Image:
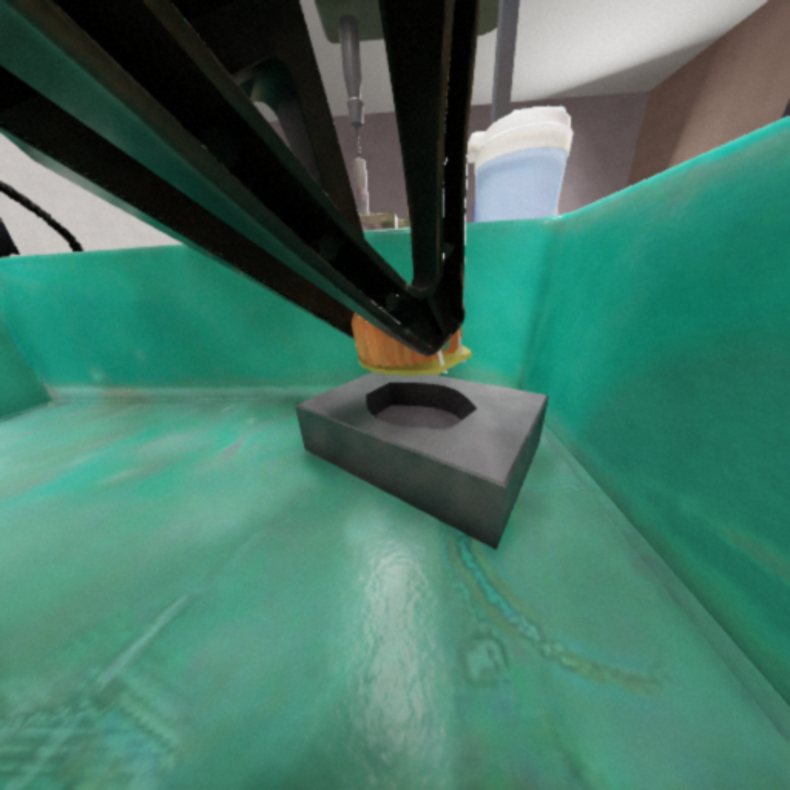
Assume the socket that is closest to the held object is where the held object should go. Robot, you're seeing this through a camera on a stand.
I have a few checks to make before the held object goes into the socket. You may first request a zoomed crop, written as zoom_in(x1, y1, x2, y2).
zoom_in(280, 260, 530, 510)
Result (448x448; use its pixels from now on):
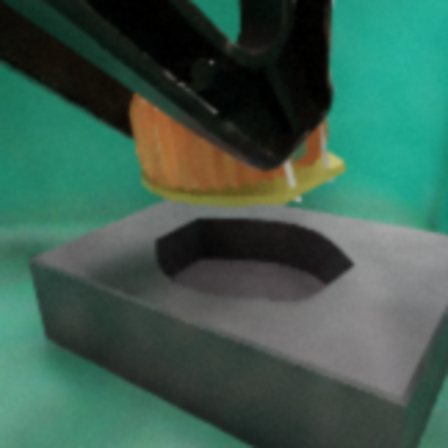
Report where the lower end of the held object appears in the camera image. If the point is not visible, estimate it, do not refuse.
(233, 175)
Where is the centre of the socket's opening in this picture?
(247, 251)
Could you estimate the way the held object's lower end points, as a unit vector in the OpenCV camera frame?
[0.14, 0.89, 0.43]
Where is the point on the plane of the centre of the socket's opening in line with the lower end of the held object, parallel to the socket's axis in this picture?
(235, 246)
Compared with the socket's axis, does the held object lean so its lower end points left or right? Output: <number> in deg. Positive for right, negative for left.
+5
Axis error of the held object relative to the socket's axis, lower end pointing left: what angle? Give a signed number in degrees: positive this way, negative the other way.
-5
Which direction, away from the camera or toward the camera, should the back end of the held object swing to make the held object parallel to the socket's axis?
Away
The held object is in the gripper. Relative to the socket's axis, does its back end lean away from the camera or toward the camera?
Toward
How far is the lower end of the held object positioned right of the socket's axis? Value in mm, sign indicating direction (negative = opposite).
-2.1
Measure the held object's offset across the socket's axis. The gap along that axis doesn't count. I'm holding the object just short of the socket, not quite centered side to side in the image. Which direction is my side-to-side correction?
Rightward.
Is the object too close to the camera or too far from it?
Too far
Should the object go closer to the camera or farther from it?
Closer
